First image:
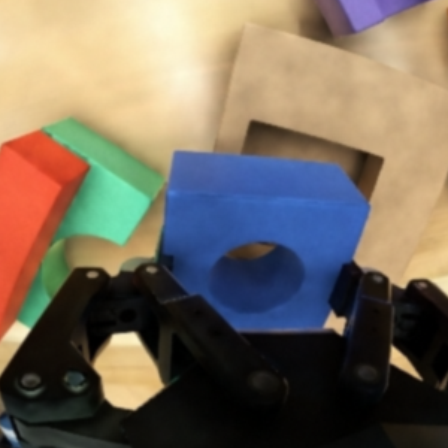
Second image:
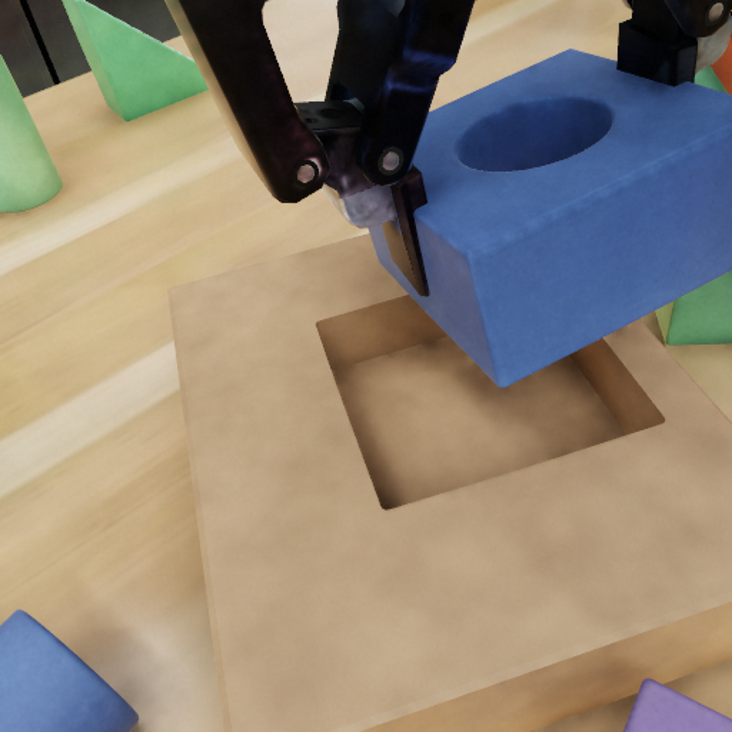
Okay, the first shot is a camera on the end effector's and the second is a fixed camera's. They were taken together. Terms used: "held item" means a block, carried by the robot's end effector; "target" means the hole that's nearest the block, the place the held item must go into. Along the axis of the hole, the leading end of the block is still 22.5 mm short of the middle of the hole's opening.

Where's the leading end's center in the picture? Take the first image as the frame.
(247, 228)
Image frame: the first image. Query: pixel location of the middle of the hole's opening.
(299, 206)
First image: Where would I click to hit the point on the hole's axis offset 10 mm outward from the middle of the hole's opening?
(302, 213)
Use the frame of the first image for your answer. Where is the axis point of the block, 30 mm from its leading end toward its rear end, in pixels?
(255, 269)
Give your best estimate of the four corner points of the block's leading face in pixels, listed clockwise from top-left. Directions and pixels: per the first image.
(172, 148), (339, 162), (302, 287), (165, 282)
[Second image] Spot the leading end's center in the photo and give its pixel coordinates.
(548, 259)
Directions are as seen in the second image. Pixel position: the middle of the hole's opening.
(472, 366)
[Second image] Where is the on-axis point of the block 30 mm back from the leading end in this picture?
(533, 161)
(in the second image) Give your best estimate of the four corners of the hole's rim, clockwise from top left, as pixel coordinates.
(313, 321), (537, 257), (670, 421), (382, 513)
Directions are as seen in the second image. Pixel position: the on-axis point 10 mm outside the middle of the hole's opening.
(470, 340)
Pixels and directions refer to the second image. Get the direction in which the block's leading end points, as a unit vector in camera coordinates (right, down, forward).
[0.29, 0.74, 0.61]
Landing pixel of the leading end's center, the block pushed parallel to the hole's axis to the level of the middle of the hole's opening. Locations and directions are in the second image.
(545, 319)
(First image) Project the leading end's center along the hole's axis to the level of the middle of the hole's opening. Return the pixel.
(246, 210)
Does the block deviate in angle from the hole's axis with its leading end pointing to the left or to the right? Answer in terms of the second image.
Right
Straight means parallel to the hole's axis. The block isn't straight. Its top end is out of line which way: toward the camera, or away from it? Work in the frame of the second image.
away
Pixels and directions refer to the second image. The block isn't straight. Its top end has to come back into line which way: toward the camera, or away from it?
toward
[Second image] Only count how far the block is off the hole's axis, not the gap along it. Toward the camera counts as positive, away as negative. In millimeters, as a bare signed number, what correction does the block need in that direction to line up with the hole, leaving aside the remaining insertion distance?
19.7
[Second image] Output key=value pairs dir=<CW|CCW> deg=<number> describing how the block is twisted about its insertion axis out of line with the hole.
dir=CCW deg=7.7
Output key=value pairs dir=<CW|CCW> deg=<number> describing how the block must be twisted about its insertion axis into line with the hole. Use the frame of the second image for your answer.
dir=CW deg=7.7
